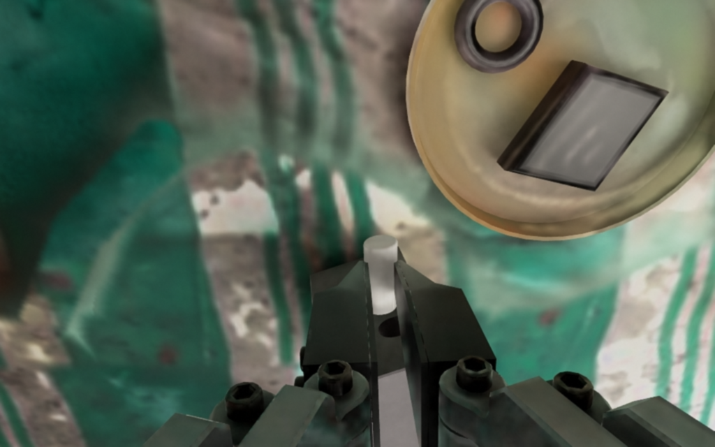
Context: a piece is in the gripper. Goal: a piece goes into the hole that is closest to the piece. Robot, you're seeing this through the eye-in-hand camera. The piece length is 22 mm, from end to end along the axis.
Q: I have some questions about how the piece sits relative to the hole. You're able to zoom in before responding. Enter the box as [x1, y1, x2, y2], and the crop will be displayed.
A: [290, 220, 470, 400]
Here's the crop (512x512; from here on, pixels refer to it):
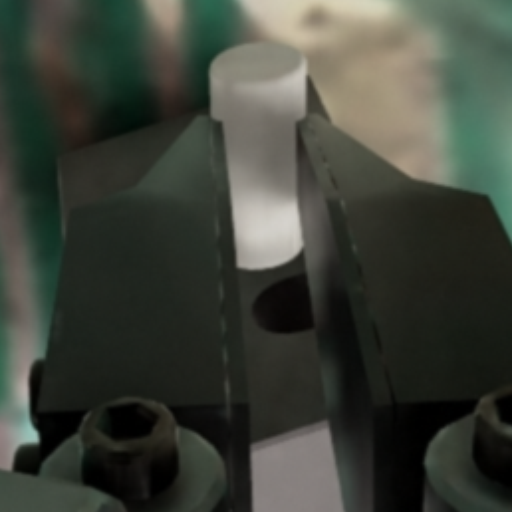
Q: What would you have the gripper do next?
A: Tilt the piece's back end 11 degrees left and 2 degrees farther from the camera, pivoting on its leading end. Shift the piece 2.5 mm right and 2.3 mm farther from the camera. Then slide it straight in.
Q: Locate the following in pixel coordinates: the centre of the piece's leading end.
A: (259, 246)
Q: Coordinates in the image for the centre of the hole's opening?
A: (302, 300)
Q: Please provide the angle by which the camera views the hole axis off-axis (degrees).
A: 53 degrees
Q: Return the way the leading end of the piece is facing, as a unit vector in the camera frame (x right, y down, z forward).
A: [0.08, 0.89, 0.44]
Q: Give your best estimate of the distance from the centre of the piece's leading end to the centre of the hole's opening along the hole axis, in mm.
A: 10.2 mm
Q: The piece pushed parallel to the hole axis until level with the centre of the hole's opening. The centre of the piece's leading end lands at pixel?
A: (284, 320)
